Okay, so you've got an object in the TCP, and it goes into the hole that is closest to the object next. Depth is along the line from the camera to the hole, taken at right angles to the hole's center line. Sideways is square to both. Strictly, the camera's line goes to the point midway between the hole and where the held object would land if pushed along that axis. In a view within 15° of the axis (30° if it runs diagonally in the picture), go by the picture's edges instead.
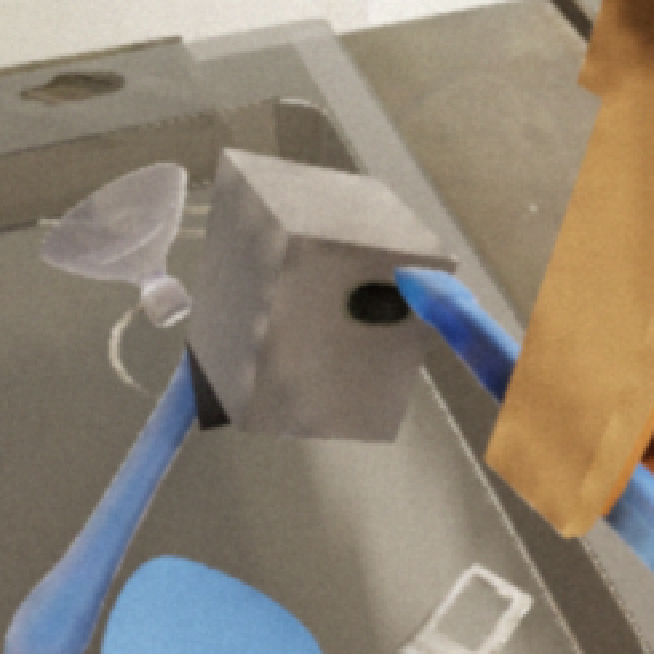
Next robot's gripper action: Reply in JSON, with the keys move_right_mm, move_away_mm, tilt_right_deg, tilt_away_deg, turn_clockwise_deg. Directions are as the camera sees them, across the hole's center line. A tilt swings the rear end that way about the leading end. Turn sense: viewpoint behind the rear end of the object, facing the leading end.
{"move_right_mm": -5.9, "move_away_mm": 4.7, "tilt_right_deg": -2, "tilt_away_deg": -13, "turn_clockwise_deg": 0}
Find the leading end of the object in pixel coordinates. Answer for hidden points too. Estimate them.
(415, 272)
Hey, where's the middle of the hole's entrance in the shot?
(380, 304)
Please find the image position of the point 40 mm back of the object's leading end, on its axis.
(616, 478)
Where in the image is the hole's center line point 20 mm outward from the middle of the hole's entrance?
(442, 379)
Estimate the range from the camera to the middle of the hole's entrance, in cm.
14.6 cm
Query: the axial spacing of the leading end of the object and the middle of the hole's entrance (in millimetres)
7.2 mm
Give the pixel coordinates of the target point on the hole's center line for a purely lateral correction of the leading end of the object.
(401, 329)
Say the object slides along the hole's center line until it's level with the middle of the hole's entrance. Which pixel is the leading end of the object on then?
(392, 247)
